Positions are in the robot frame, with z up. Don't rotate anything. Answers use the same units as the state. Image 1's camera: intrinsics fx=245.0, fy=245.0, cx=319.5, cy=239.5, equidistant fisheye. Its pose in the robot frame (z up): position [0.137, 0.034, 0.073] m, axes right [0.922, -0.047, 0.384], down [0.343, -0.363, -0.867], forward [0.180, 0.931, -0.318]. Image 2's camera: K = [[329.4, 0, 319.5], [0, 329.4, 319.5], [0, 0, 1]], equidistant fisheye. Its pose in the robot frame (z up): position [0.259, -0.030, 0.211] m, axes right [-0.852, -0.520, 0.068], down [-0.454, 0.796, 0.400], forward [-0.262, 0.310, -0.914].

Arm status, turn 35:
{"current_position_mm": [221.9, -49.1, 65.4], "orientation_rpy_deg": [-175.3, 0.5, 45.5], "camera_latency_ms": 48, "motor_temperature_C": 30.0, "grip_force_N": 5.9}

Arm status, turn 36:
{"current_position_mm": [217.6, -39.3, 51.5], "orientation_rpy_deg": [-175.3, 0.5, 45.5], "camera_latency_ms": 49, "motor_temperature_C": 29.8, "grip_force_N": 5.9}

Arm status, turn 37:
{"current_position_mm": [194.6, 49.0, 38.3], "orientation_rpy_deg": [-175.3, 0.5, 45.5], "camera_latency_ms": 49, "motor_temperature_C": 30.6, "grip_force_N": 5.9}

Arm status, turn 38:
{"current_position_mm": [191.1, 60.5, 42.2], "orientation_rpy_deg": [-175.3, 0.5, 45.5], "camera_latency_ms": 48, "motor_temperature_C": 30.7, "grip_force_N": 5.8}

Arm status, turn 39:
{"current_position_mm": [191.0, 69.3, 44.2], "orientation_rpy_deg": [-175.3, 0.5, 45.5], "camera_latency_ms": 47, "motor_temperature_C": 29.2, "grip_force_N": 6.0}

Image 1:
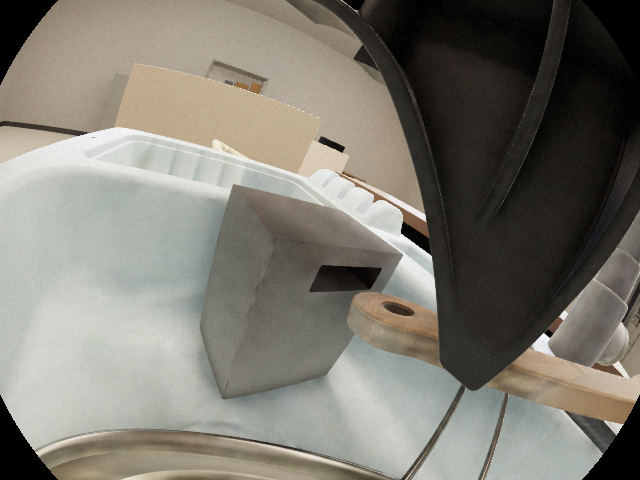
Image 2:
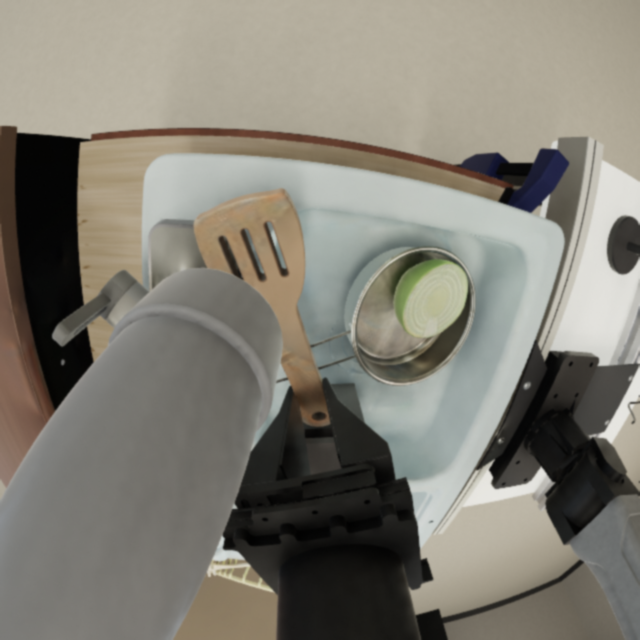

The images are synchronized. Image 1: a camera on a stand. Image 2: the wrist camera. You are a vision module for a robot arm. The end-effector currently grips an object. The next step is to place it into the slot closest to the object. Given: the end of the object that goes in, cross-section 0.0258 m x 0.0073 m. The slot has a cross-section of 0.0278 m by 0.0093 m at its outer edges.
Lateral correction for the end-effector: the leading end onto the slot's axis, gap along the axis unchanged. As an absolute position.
[190.5, 69.0, 49.1]
